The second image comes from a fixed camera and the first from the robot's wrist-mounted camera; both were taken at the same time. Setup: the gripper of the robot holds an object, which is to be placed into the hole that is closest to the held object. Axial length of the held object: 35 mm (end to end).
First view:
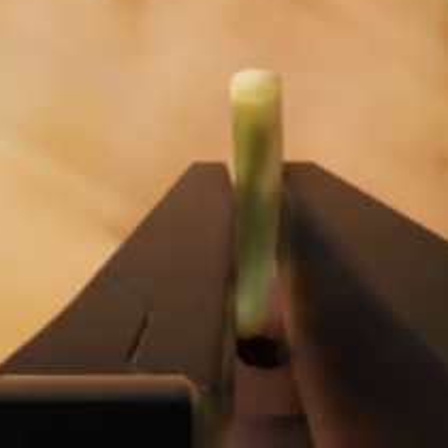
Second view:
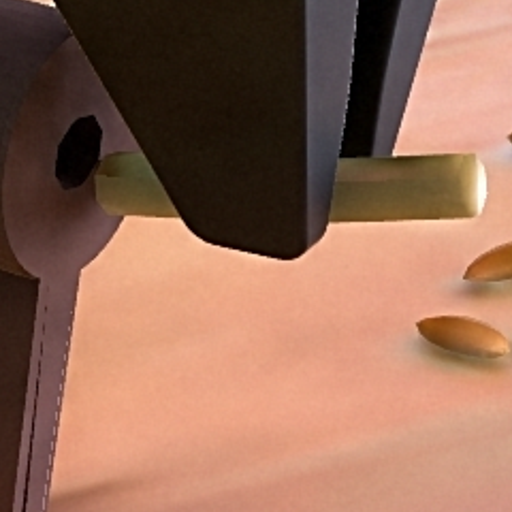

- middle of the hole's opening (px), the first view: (263, 352)
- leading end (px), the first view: (242, 322)
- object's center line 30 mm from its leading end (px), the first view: (255, 118)
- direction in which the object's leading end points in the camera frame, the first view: [0.02, 0.86, 0.51]
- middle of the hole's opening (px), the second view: (78, 152)
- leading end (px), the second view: (111, 183)
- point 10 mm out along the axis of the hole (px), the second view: (179, 181)
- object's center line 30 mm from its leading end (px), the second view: (423, 185)
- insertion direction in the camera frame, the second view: [-0.81, -0.25, 0.53]
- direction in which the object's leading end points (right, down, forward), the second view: [-0.82, -0.02, 0.58]
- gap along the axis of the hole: 2 mm
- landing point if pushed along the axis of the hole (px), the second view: (94, 178)
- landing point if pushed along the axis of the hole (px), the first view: (241, 334)
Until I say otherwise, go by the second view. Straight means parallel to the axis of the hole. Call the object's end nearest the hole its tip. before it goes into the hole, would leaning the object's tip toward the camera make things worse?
no
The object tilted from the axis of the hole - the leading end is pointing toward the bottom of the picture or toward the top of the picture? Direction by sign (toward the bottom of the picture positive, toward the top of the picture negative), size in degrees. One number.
13
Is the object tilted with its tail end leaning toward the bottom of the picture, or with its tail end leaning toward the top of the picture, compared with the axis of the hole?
up
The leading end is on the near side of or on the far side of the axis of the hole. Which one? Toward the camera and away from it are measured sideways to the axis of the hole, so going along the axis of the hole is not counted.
far side
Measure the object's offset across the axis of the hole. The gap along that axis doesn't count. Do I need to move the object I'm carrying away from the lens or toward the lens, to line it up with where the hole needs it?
I need to move it toward the lens.
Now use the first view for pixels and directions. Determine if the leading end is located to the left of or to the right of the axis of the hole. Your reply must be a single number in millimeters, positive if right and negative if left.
-3
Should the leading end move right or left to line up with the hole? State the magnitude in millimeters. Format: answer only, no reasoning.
right, 3 mm
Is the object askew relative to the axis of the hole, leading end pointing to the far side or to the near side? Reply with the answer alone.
far side
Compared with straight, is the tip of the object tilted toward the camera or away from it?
The tip is tilted 13° away from the camera.
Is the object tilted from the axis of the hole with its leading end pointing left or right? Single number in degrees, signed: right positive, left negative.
1
